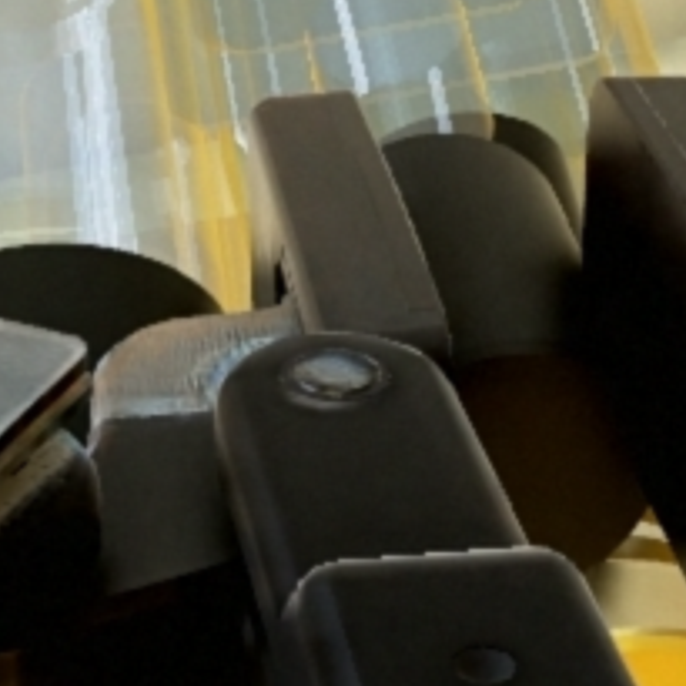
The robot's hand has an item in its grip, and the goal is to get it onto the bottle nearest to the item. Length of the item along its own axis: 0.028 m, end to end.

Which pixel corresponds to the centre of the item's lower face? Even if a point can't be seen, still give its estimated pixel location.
(432, 248)
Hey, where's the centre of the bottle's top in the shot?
(409, 137)
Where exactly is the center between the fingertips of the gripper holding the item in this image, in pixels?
(466, 217)
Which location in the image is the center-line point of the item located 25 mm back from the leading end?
(503, 455)
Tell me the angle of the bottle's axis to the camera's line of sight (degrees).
48°
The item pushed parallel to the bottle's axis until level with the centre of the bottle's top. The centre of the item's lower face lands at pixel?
(412, 159)
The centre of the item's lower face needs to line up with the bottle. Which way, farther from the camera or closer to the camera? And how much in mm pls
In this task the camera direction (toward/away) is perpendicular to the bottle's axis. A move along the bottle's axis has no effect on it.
closer, 2.4 mm
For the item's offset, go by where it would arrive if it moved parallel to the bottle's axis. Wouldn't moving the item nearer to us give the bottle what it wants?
Yes
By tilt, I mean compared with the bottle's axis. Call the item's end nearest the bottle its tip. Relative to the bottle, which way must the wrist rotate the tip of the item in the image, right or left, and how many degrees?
Right, 4 degrees
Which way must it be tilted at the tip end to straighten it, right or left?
right
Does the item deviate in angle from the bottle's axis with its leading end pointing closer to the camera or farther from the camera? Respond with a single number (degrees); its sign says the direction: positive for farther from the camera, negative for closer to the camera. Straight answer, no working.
17
